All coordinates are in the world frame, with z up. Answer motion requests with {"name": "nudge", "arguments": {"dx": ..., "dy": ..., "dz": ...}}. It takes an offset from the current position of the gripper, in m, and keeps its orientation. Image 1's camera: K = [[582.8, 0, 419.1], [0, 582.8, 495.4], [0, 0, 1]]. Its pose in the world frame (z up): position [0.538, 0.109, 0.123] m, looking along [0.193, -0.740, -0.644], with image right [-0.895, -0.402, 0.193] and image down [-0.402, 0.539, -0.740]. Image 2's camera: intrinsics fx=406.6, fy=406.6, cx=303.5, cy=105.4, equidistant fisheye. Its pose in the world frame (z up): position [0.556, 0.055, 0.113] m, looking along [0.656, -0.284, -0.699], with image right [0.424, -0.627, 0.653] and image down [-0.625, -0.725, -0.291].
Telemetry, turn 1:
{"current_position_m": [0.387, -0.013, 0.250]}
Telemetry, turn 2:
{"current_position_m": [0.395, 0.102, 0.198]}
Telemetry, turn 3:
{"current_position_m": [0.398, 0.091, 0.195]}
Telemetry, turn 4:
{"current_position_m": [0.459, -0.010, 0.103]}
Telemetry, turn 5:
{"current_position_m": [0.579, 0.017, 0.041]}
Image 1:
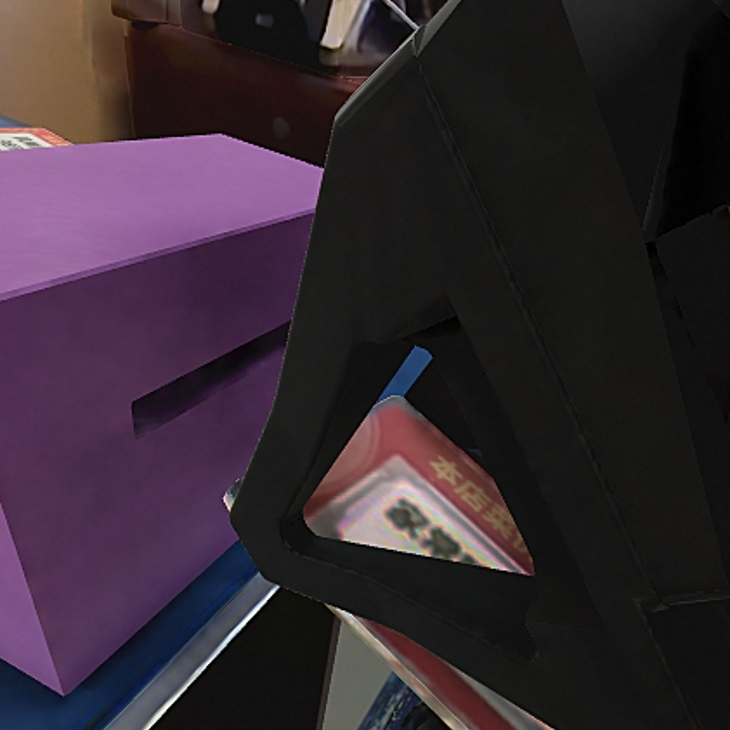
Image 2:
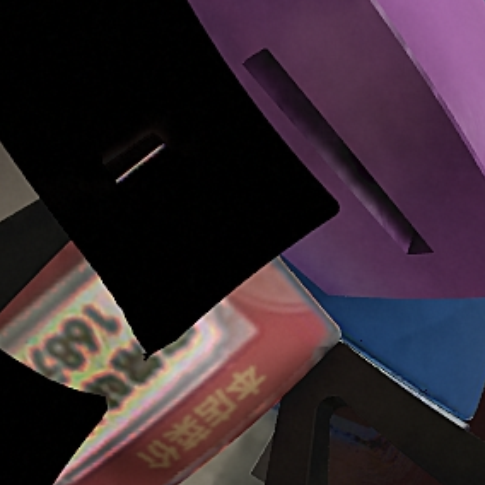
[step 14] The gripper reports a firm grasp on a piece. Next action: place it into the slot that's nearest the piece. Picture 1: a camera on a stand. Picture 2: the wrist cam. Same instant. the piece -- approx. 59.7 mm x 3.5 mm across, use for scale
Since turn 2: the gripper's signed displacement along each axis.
[0.184, -0.085, -0.157]

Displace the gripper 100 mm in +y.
{"name": "nudge", "arguments": {"dx": 0.000, "dy": 0.100, "dz": 0.000}}

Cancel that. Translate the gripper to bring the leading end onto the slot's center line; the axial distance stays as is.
{"name": "nudge", "arguments": {"dx": 0.000, "dy": -0.002, "dz": 0.009}}
